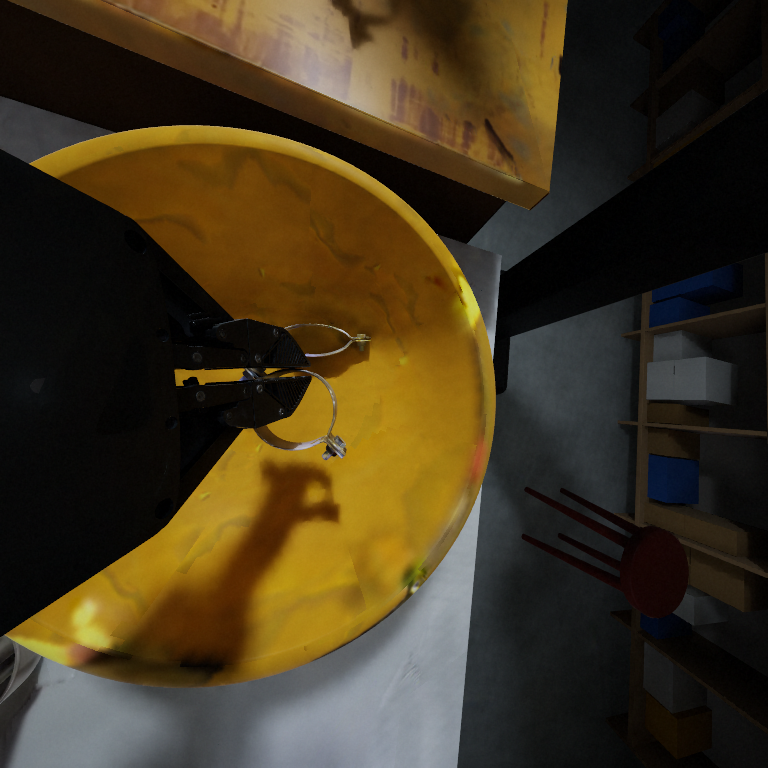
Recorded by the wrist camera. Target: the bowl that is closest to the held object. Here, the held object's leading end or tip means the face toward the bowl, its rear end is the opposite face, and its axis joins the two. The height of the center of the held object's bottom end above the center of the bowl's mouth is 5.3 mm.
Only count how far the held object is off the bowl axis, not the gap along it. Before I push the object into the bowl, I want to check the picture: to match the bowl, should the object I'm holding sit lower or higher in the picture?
higher
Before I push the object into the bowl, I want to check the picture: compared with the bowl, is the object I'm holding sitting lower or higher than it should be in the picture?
lower
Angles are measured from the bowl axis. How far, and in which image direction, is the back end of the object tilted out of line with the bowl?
8° to the left
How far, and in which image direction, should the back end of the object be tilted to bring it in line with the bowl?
8° to the right
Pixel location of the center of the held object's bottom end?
[299, 407]
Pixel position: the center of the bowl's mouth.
[273, 391]
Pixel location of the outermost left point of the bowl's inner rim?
[0, 389]
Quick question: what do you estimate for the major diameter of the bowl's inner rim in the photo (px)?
452 px
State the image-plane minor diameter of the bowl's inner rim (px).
410 px
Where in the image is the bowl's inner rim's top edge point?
[279, 199]
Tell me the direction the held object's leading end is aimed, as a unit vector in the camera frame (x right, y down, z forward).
[-0.10, 0.01, 0.99]
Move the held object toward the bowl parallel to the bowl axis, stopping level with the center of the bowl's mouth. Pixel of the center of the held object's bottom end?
[300, 407]
